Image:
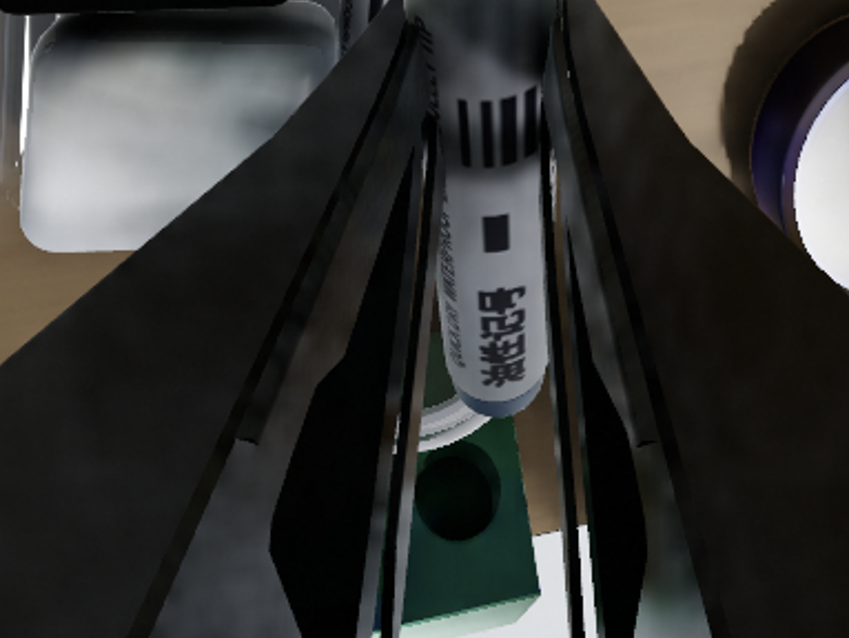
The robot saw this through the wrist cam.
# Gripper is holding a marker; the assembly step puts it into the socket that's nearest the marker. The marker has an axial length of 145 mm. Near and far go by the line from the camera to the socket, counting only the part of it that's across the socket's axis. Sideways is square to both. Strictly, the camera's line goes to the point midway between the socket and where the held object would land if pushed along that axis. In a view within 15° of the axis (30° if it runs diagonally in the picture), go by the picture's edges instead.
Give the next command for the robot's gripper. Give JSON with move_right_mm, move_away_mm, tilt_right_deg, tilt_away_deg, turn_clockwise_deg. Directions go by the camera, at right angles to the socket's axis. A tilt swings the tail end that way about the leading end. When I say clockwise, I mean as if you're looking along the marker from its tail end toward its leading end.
{"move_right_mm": 2.2, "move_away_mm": -2.3, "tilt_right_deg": 12, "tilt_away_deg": 1, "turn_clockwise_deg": 0}
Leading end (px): (498, 371)
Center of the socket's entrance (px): (457, 488)
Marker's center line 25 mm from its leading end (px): (494, 291)
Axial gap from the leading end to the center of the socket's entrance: 53.3 mm
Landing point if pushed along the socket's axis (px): (454, 469)
